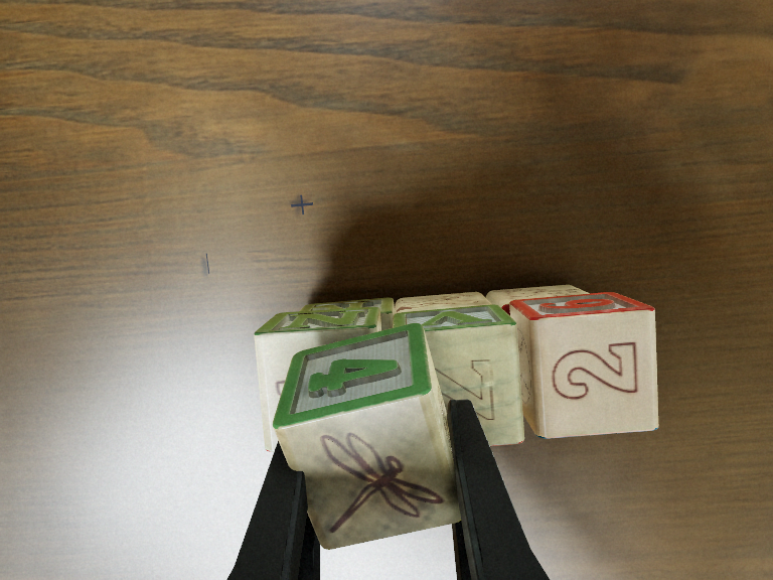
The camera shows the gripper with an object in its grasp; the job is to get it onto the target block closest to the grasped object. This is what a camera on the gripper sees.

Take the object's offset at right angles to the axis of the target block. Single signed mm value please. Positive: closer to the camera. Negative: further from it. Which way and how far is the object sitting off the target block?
5.2
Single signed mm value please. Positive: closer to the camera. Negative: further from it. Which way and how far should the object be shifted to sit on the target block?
-5.2
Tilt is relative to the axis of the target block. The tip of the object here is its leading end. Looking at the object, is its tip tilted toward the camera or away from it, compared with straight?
toward
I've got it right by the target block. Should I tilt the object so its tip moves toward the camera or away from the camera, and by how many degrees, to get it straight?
Tip away from the camera, 13.2°
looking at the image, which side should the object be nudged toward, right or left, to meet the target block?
left
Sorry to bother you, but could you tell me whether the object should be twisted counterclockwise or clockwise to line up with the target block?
Clockwise
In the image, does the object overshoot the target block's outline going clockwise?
No.
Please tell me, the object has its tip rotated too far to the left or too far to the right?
Too far to the left.
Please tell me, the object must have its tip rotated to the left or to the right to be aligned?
To the right.
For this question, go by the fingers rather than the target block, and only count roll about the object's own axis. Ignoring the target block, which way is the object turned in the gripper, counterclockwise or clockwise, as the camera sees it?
It's turned counterclockwise in the gripper.
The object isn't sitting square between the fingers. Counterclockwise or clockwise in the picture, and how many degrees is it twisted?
Counterclockwise, 12.0°
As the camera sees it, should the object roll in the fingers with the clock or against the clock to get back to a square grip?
with the clock
